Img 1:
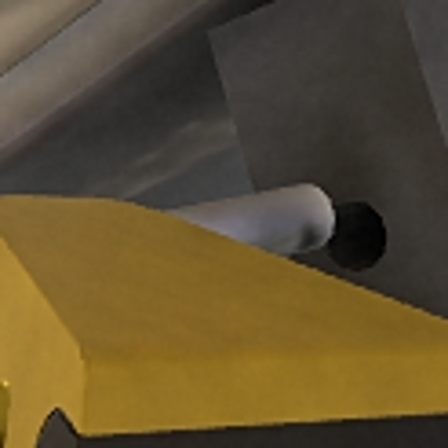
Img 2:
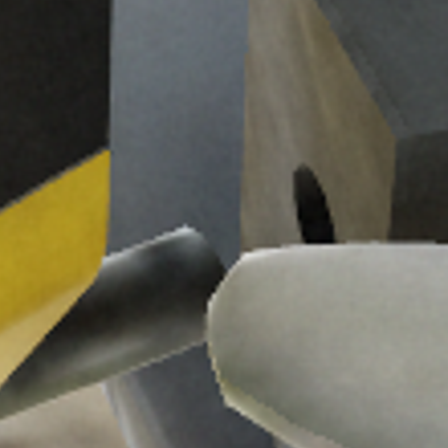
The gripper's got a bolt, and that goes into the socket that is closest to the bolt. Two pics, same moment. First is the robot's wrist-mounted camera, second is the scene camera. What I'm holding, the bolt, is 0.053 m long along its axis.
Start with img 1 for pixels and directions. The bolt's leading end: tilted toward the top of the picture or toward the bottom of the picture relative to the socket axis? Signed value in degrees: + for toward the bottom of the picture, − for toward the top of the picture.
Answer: 0
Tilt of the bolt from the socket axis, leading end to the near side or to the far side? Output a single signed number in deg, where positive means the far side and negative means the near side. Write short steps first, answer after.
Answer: Leading end at (309, 216)
10 mm back along its center line: (225, 234)
If it were straight, that would be at (246, 229)
The difference has a component of 23.8 px to the far side
At about 9.68 px/mm, that's 23.8 / 9.68 = 2.5 mm
Its rear end leans asin(2.5 / 10) = 14° that way, so its leading end points to the near side
So: -14
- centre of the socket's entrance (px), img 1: (354, 236)
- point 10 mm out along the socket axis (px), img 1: (296, 249)
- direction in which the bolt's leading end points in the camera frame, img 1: [0.74, -0.08, 0.67]
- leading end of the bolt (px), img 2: (208, 279)
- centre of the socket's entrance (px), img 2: (315, 223)
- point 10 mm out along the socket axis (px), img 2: (134, 253)
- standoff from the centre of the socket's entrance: 6.0 mm
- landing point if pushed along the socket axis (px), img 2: (314, 261)
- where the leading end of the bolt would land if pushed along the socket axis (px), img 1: (343, 209)
